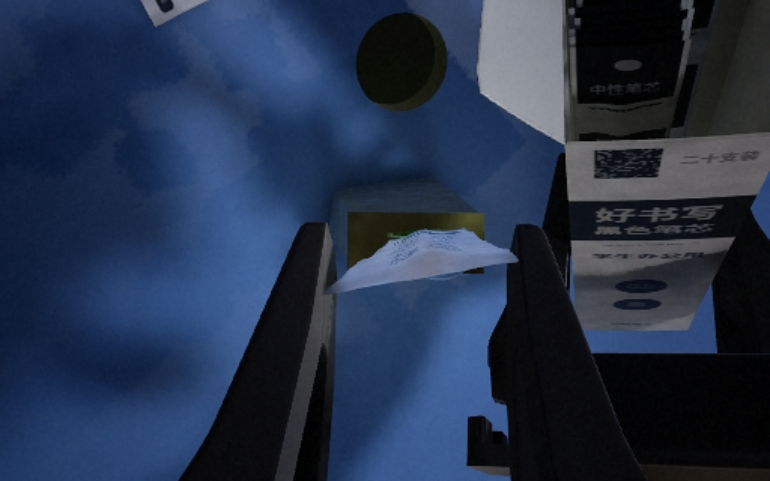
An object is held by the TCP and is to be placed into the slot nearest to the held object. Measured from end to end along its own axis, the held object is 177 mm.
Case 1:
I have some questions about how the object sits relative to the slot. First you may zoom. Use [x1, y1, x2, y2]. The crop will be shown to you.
[370, 160, 530, 320]
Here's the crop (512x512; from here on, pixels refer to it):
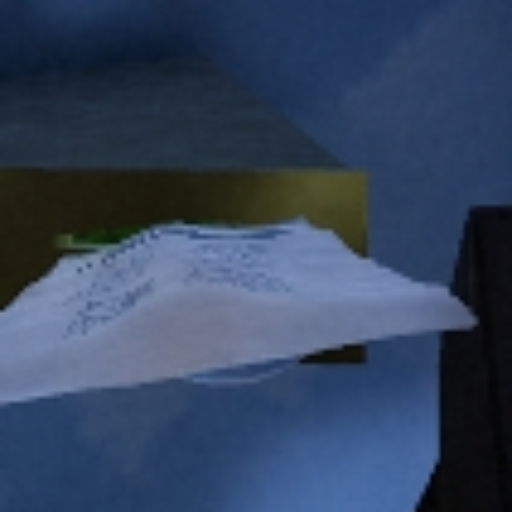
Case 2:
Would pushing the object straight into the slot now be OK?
Yes. It's lined up and straight, so guide it straight in.
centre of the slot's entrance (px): x=187, y=236
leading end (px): x=185, y=238
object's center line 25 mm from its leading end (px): x=184, y=246
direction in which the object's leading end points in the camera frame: [0.06, -0.04, 1.00]
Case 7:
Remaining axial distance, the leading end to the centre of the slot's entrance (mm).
Can't tell exactly from nearly end-on: about 0 to 31 mm. A side view would help.
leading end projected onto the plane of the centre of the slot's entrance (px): x=183, y=232
